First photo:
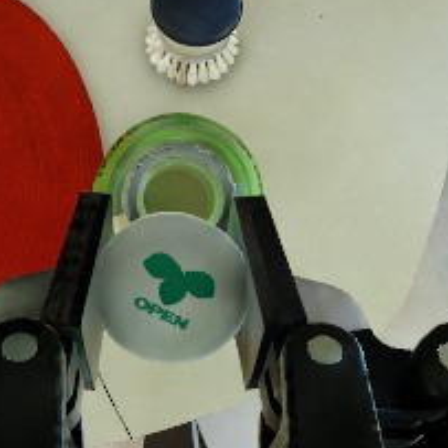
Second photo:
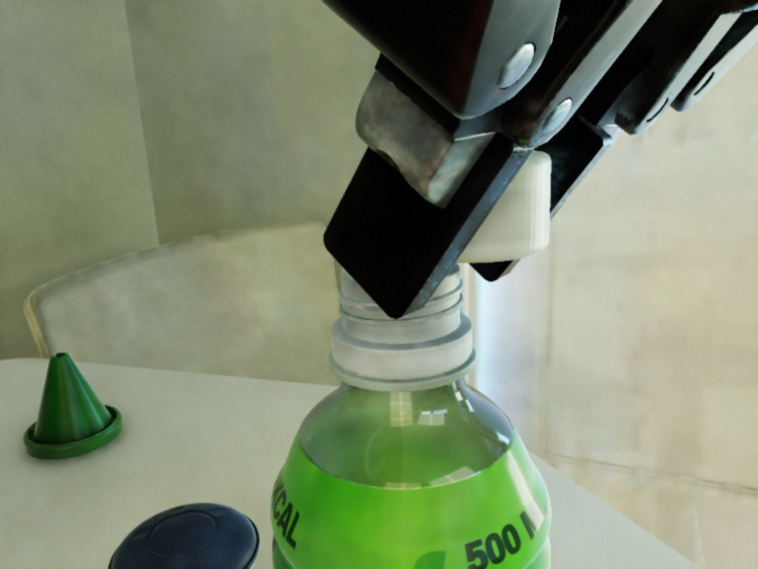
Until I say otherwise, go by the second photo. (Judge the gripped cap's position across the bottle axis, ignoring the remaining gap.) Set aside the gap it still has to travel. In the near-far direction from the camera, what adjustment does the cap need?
Move it farther from the camera.
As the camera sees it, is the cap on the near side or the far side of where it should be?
the near side
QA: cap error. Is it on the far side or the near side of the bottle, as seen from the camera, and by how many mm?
Near side, 11.9 mm
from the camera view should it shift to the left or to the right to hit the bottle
to the left
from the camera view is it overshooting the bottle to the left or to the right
to the right
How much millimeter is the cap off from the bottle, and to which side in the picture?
13.3 mm to the right
